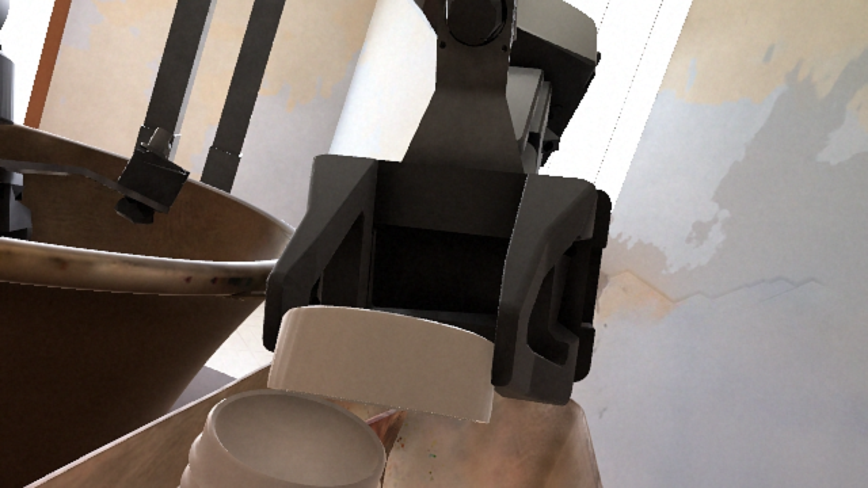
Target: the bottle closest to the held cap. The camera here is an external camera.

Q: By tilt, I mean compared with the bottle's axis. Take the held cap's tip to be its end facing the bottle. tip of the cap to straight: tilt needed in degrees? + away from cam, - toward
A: +25°

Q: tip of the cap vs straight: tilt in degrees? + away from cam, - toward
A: -25°

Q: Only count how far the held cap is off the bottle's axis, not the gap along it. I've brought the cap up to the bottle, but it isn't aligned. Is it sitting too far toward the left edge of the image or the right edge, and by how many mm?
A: The right edge, 12 mm

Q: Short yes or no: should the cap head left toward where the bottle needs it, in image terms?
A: Yes

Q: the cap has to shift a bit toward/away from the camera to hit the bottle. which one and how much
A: away, 4 mm

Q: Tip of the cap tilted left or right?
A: Right
